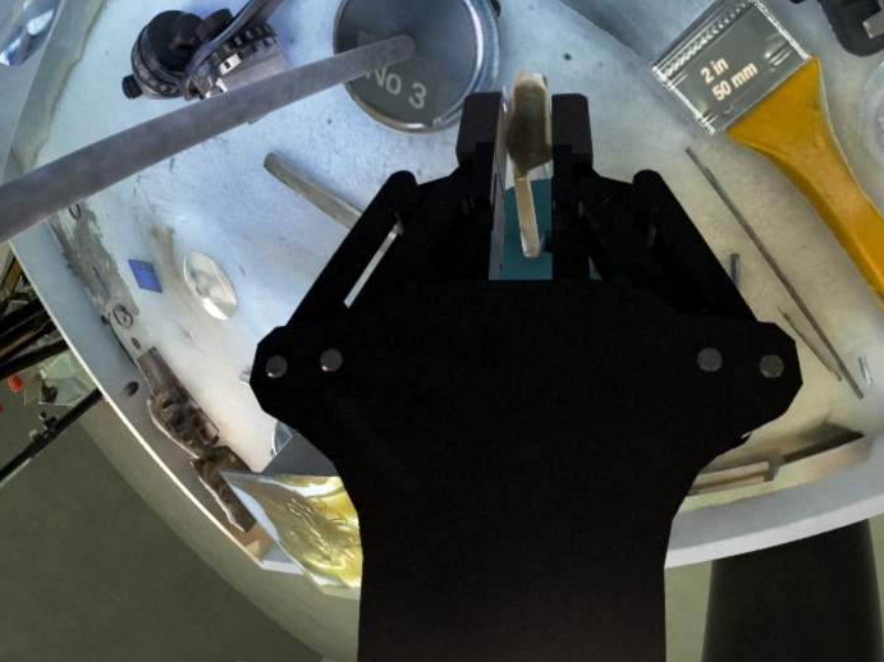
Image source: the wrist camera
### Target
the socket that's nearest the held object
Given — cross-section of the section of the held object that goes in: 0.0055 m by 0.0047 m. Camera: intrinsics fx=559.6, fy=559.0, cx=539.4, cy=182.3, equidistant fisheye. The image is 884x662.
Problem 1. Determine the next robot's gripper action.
Swing the held object's back end 4° right and 3° toward the camera, pivoting on its leading end. Turn it 18° clockwise, as seen from its back end. Shift the held object 6.0 mm right and 3.6 mm away from the camera. Then slide it straight in.
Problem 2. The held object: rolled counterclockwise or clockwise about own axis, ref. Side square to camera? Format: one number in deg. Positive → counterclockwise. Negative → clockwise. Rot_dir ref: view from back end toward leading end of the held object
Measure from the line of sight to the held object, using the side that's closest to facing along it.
-6
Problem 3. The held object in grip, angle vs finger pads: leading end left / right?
right
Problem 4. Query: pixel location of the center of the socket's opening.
(551, 242)
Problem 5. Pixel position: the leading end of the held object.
(531, 250)
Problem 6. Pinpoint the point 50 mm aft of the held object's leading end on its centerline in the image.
(515, 131)
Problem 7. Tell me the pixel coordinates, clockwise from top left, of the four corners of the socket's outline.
(544, 229), (566, 234), (558, 255), (536, 249)
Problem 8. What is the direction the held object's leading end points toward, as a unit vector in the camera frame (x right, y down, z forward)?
[0.07, 0.66, 0.75]
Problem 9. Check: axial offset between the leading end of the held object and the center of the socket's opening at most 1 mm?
yes
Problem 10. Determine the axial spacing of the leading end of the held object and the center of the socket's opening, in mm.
0.4 mm
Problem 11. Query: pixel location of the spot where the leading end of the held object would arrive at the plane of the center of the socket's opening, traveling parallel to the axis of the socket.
(531, 251)
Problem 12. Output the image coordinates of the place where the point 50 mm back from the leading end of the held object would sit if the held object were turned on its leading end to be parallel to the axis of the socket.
(530, 137)
